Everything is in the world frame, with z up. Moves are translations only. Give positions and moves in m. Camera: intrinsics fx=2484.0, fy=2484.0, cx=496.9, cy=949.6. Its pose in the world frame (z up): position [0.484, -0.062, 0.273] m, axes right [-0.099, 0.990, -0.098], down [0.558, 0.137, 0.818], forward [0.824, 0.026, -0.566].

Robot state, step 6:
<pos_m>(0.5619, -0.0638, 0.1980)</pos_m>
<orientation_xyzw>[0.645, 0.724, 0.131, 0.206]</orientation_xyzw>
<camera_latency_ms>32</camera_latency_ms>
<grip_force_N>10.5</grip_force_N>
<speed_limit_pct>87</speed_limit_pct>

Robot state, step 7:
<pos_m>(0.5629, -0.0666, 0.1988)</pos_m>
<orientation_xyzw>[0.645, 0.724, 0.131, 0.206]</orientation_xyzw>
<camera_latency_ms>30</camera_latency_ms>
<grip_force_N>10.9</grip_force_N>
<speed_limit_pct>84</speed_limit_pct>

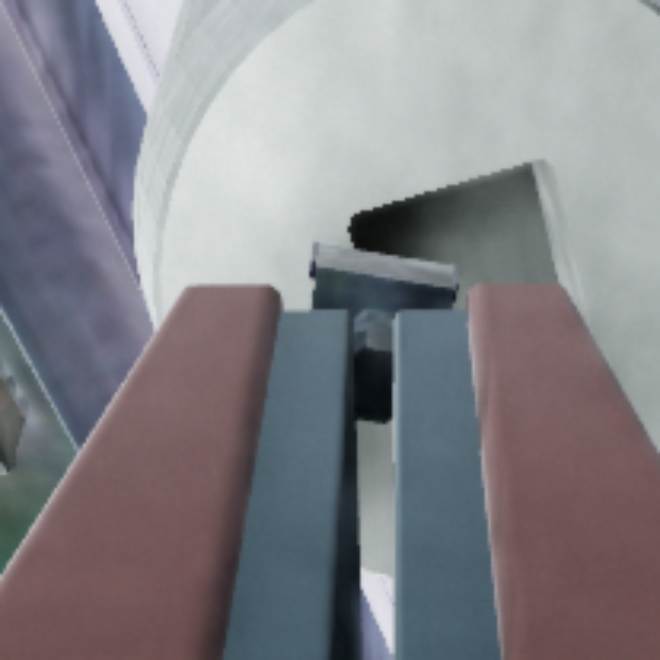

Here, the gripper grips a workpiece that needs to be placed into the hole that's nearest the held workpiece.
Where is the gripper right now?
(0.5629, -0.0666, 0.1988)
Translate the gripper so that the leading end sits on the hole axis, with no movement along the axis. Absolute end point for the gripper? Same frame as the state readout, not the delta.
(0.5633, -0.0611, 0.1975)
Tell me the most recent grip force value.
10.9 N
